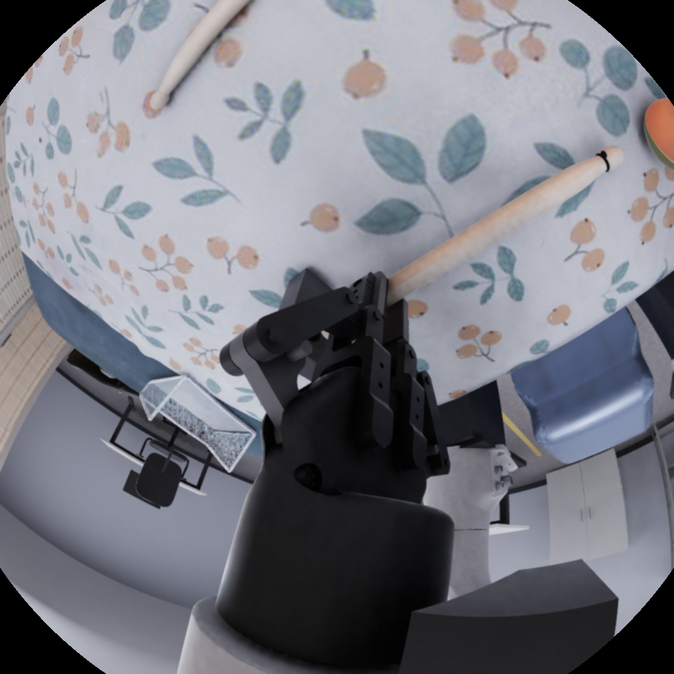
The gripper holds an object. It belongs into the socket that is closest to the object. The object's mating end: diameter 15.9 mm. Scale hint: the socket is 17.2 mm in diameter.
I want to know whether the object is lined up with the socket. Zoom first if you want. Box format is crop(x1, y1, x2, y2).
crop(260, 290, 360, 390)
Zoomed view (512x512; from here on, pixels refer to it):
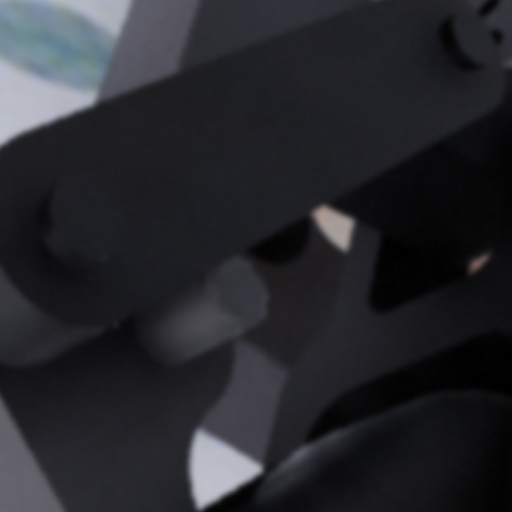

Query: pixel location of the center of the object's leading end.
x=331, y=216

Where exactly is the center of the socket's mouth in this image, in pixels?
x=263, y=205

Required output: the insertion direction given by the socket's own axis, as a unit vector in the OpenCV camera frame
[-0.73, 0.36, 0.59]

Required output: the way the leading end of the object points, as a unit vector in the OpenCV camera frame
[-0.74, 0.45, 0.49]

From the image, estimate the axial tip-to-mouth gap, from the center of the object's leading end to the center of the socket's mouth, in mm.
5.9 mm

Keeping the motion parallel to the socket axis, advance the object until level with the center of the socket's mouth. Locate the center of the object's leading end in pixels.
x=301, y=232

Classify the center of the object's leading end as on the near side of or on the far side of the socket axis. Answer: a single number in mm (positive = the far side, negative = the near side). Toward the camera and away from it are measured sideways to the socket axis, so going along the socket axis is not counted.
+4.4

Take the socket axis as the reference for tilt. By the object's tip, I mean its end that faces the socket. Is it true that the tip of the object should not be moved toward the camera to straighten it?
Yes

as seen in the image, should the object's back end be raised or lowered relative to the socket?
it should be lowered.

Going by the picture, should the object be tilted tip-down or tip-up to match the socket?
tip-up
